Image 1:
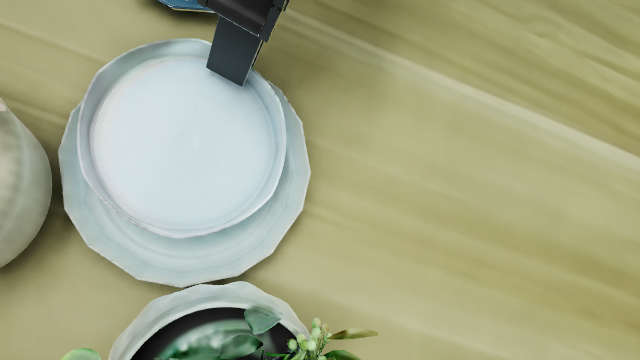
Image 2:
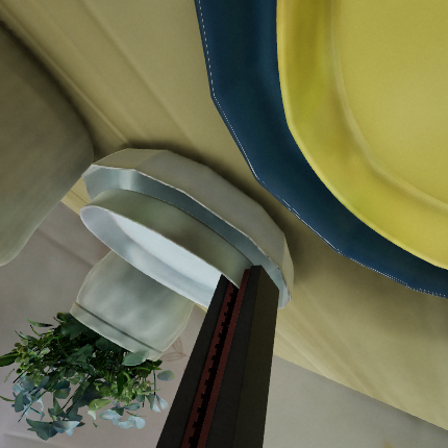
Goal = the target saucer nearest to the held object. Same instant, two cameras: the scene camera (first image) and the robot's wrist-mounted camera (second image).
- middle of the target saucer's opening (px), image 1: (191, 162)
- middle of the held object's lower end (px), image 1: (186, 141)
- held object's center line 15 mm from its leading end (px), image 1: (186, 135)
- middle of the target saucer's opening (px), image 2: (184, 252)
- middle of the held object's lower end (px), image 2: (185, 249)
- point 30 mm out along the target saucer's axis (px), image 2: (157, 294)
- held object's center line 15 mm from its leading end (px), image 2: (171, 271)
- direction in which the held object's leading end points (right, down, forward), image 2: [0.46, -0.81, 0.35]
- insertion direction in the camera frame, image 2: [0.47, -0.80, 0.36]
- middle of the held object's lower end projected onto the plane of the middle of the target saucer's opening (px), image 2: (186, 247)
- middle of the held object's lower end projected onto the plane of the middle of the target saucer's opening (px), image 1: (186, 142)
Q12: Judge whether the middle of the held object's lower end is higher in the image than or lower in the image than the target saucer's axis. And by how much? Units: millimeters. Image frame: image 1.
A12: higher, 11.5 mm
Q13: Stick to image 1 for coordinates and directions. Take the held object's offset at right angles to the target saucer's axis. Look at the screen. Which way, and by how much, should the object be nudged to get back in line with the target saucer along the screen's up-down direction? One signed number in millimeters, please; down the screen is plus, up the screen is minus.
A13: +11.5 mm
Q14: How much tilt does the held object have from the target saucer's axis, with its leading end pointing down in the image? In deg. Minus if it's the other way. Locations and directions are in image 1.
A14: 0
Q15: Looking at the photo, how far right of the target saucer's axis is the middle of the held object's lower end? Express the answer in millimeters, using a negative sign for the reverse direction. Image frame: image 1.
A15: -3.3
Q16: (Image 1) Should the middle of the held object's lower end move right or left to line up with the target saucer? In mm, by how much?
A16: right, 3.3 mm
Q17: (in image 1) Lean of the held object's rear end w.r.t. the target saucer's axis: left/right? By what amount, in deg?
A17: right, 1 deg
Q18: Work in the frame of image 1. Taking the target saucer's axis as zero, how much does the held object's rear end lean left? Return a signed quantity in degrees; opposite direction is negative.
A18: -1
